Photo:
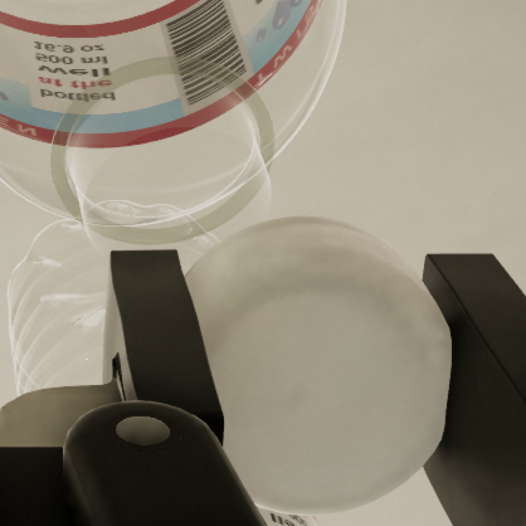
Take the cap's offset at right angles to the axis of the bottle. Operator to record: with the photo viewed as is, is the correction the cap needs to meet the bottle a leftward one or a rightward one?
Leftward

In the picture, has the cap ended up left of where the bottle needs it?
No

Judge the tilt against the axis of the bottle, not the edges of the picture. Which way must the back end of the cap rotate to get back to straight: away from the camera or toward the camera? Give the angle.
Away from the camera, 20°
